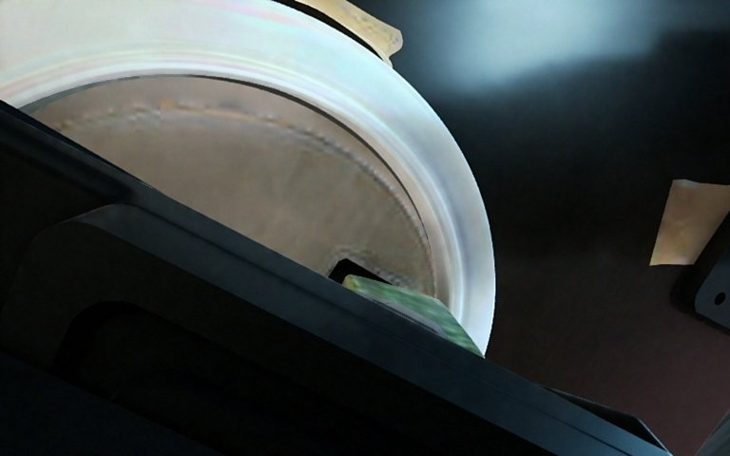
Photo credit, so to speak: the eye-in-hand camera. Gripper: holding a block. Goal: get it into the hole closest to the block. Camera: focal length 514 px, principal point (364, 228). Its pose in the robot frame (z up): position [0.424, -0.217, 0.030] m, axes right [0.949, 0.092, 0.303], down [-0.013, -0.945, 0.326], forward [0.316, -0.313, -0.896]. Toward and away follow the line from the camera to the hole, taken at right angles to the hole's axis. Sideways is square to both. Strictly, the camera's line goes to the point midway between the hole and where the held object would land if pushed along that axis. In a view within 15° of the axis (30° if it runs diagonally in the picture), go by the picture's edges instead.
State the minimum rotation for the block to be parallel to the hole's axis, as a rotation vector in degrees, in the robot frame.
[-2, 3, 0]

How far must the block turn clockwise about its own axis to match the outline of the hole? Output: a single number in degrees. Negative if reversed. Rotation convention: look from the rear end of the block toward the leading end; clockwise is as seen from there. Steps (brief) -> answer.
Across its leading end, its midline runs from (352, 375) to (395, 284)
Matched to the hole, that would run from (342, 372) to (405, 288)
So it's rolled about 13° counterclockwise
Answer: 13

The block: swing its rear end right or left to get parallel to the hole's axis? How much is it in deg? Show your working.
Leading end at (373, 331)
10 mm back along its center line: (383, 352)
If it were straight, that would be at (385, 351)
The difference has a component of 2.3 px left
At about 3.91 px/mm, that's 2.3 / 3.91 = 0.6 mm
Its rear end leans asin(0.6 / 10) = 3° that way, so its leading end points right
Answer: Right, 3°

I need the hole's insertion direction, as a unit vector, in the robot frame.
[0.00, 0.00, -1.00]

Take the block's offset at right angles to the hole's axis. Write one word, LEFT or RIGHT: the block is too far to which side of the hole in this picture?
RIGHT

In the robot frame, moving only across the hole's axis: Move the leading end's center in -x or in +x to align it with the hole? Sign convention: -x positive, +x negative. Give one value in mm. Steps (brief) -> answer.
Move right ≈ -4.6 mm, along [0.85, 0.53, 0.00]
Move away from the camera ≈ 6.7 mm, along [0.53, -0.85, 0.00]
x: -4.6 × 0.85 + 6.7 × 0.53 = -0.4 mm
Answer: 0.4

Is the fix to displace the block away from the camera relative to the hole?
Yes

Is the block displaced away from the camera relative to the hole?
No

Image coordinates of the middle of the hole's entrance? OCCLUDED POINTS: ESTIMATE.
(353, 329)

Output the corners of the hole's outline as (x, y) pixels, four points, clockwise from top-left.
(342, 255), (428, 303), (363, 394), (273, 356)

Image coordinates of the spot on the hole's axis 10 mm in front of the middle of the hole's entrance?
(363, 346)

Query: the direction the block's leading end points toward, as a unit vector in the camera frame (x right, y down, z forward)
[-0.25, -0.35, 0.90]

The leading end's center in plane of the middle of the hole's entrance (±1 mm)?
No

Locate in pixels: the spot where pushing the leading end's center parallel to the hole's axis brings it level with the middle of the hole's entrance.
(357, 305)

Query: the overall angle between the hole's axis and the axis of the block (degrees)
3°
